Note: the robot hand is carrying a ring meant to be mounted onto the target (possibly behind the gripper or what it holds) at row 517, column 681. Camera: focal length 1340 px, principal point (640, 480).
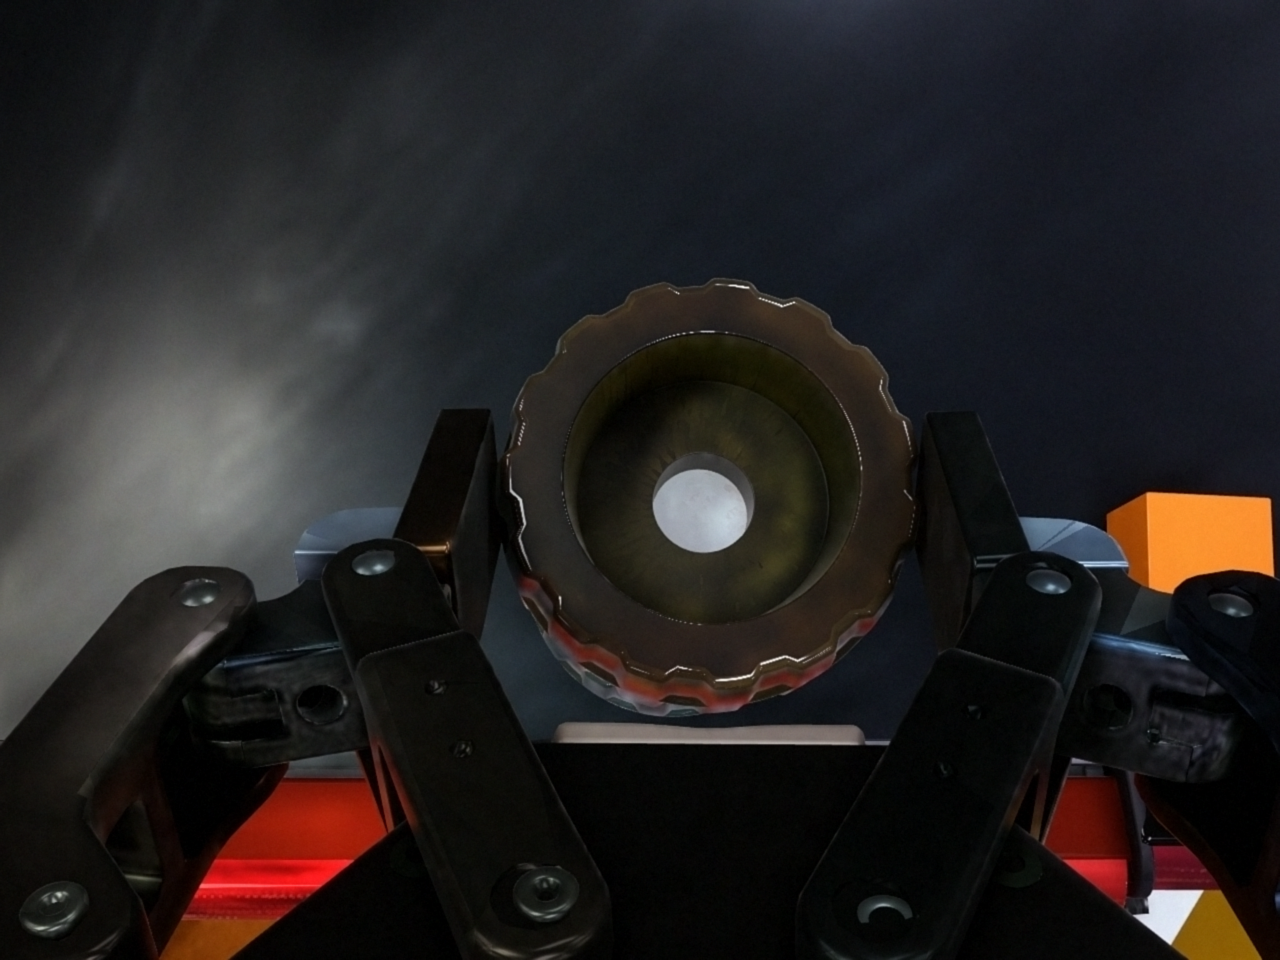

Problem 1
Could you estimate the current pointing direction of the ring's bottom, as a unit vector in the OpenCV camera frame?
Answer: [-0.01, 0.21, 0.98]
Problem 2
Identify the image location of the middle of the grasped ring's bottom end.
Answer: (698, 517)
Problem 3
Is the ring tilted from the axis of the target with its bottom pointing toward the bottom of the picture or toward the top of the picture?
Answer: Down
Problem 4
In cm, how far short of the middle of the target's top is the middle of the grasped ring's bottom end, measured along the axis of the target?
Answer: Can't tell exactly when looking along the axis: roughly 0.00 to 2.20 cm. A side view would settle it.
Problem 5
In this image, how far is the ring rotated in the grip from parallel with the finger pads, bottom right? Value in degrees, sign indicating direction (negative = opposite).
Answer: -3
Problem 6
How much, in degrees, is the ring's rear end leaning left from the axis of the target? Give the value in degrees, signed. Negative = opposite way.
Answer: 0
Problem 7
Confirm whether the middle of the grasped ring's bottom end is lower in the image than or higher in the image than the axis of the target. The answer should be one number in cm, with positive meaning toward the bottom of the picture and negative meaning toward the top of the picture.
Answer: +0.09
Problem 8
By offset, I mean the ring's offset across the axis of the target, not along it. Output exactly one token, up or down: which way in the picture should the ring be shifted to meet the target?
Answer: up
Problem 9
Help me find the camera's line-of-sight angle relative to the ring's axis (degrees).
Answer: 11
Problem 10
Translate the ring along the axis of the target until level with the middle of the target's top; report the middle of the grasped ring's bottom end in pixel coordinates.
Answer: (696, 522)
